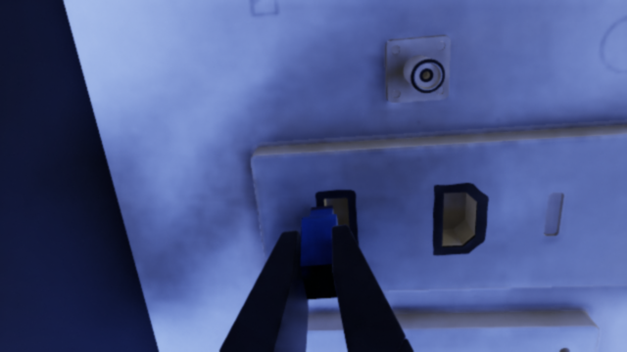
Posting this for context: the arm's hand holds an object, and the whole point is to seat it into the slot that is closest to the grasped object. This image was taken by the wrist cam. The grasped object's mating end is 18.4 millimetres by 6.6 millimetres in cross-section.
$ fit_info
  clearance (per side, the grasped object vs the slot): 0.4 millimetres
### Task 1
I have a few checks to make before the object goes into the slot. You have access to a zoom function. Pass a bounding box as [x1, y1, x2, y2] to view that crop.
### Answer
[250, 170, 380, 300]
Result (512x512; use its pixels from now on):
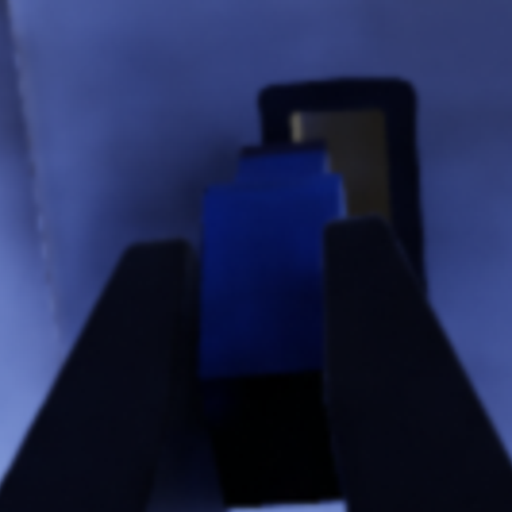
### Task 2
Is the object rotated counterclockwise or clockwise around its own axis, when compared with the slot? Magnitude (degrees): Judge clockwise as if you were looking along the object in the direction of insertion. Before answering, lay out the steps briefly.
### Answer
Across its leading end, its midline runs from (257, 254) to (341, 246)
Matched to the slot, that would run from (256, 251) to (341, 248)
So it's rolled about 3° counterclockwise
Answer: counterclockwise, 3 deg
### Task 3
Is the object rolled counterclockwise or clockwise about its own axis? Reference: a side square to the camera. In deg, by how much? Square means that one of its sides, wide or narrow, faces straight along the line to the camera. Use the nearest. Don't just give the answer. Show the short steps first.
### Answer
Across its leading end, its midline runs from (257, 254) to (341, 246)
Square to the camera, that would run from (256, 245) to (341, 254)
So it's rolled about 12° counterclockwise
Answer: counterclockwise, 12 deg
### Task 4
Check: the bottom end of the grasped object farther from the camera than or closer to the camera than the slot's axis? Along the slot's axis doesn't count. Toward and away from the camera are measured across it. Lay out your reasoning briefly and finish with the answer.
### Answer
Leading end at (298, 250), slot at (344, 222)
Gap along the axis ≈ 3.2 mm
Pushed straight in, it lands at (300, 231)
Its miss has a component of 11.9 px farther from the camera
Scale that way ≈ 11.18 px/mm
Offset = 11.9 / 11.18 = 1.1 mm
Answer: farther
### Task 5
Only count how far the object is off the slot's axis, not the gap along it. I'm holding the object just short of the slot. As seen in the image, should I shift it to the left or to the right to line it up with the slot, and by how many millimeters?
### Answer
To the right, 3.5 mm
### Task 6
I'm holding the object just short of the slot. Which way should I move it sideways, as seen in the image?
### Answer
Right.
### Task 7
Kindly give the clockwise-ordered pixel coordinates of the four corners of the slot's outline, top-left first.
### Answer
(288, 112), (385, 107), (398, 326), (306, 330)
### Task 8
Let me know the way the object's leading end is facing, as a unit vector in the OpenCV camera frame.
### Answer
[0.07, -0.33, 0.94]
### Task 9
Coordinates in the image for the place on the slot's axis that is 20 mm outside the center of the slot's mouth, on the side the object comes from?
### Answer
(339, 359)
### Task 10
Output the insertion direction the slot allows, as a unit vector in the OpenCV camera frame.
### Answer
[0.07, -0.35, 0.93]
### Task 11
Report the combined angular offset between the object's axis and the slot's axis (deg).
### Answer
1 deg
